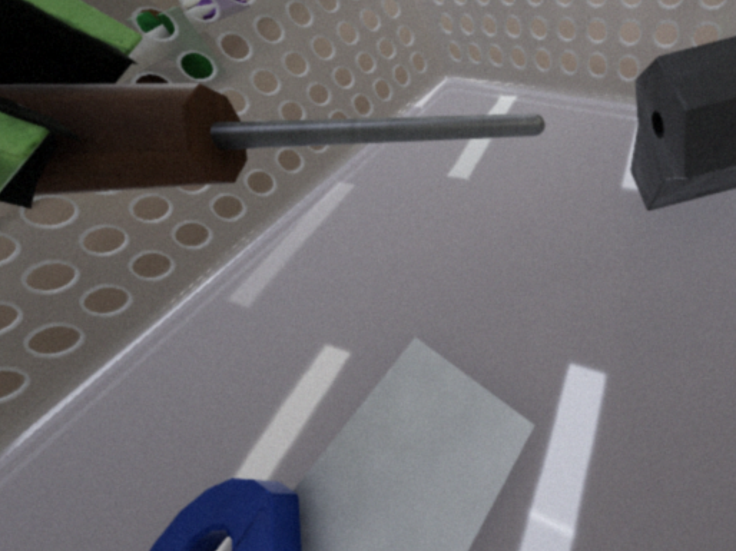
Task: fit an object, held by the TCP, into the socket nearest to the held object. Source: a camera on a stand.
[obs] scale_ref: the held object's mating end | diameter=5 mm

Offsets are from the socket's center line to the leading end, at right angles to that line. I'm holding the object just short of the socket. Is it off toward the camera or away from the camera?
It's off away from the camera.
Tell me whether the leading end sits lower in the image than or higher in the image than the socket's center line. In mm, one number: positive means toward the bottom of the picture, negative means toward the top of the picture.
-6.3
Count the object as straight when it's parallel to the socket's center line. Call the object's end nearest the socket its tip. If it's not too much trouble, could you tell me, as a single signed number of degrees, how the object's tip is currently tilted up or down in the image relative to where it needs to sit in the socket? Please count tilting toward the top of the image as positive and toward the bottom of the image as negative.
-11°
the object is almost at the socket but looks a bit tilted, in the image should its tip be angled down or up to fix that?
its tip should be angled up.
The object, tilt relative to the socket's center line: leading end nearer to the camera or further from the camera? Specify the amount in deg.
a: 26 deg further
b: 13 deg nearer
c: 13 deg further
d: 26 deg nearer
c
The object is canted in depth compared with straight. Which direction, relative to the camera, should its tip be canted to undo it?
Toward the camera
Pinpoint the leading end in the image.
[544, 124]
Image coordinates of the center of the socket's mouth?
[657, 124]
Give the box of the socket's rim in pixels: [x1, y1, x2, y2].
[651, 110, 663, 138]
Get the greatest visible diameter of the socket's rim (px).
28 px
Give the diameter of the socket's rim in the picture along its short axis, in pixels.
11 px
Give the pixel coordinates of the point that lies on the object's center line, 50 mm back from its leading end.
[293, 133]
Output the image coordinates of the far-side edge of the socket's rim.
[652, 125]
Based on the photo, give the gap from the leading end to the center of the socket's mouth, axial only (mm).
23.7 mm
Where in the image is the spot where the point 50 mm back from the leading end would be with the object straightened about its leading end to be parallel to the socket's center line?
[331, 180]
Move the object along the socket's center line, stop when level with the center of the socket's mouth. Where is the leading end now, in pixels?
[646, 98]
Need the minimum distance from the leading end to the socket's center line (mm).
7.2 mm
